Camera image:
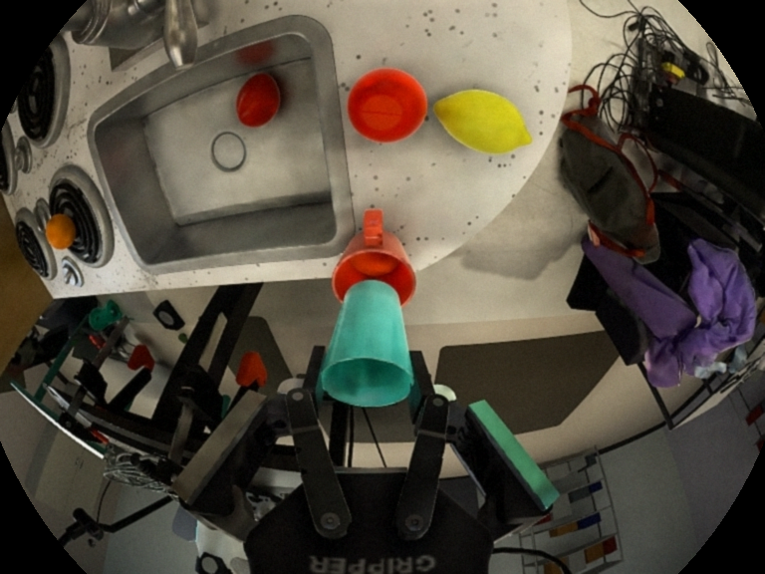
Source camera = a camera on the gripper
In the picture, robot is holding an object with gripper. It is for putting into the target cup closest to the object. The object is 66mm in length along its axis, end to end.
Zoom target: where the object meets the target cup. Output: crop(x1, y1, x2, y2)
crop(230, 250, 440, 460)
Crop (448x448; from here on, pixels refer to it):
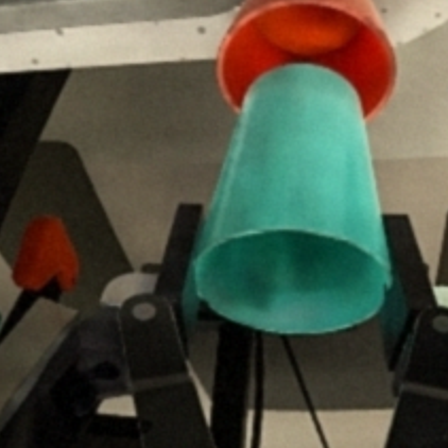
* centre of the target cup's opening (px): (306, 75)
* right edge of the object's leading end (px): (361, 111)
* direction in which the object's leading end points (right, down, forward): [0.01, -0.63, 0.78]
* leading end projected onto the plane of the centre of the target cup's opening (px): (303, 87)
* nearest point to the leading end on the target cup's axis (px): (305, 96)

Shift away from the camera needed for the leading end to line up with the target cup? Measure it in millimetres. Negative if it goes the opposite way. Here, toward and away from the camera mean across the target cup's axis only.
-4.9

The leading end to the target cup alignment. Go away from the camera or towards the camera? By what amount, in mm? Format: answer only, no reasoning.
4.9 mm towards

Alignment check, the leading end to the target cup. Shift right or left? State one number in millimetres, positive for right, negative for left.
0.6

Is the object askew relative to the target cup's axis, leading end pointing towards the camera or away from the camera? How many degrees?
0 deg
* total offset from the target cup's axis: 5.0 mm
